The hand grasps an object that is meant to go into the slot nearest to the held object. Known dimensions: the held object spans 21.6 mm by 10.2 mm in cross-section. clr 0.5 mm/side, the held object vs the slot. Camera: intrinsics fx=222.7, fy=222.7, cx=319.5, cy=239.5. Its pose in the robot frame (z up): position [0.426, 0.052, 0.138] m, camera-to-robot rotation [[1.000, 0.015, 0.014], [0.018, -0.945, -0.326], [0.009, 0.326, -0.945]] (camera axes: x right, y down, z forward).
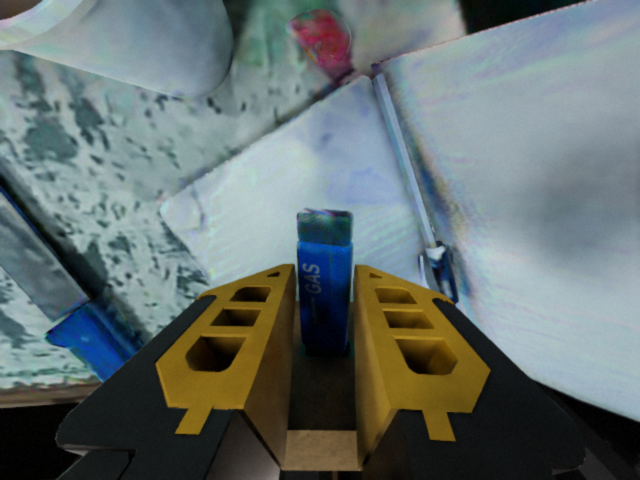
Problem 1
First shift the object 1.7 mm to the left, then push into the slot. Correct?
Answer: Not yet. That move goes the wrong way. Tilt the object's tail end 5° further from the camera, pivoting on its leading end. Roll it 18° anticlockwise, as seen from its tail end. Move the object 1.7 mm to the right. Then guide it straight in.

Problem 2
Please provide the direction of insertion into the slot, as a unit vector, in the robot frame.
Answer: [0.00, -1.00, 0.00]

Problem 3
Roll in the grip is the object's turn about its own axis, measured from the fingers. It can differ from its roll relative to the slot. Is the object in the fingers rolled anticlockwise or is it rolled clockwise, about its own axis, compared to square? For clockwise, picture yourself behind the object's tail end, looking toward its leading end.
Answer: clockwise

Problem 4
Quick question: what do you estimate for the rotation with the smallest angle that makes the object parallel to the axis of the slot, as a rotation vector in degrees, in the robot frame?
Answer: [-5, 0, -1]

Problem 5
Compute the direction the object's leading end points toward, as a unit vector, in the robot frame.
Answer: [0.02, -1.00, -0.09]

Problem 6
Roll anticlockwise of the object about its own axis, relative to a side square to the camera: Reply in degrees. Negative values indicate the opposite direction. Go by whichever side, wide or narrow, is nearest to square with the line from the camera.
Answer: -16

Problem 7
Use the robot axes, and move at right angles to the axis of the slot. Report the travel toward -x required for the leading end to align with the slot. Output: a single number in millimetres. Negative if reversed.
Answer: -1.6

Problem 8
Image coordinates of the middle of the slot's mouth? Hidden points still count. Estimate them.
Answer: [327, 347]

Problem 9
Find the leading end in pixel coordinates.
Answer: [324, 344]

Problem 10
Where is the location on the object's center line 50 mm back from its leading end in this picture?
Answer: [324, 252]

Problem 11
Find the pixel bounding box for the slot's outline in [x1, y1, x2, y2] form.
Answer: [304, 338, 351, 357]

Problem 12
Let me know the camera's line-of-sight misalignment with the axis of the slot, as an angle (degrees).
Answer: 45°

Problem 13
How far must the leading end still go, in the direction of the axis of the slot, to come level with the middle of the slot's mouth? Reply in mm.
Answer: 1.9 mm

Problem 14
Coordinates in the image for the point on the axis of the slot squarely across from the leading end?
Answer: [327, 344]

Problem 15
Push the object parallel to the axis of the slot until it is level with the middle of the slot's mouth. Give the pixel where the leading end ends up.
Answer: [324, 347]
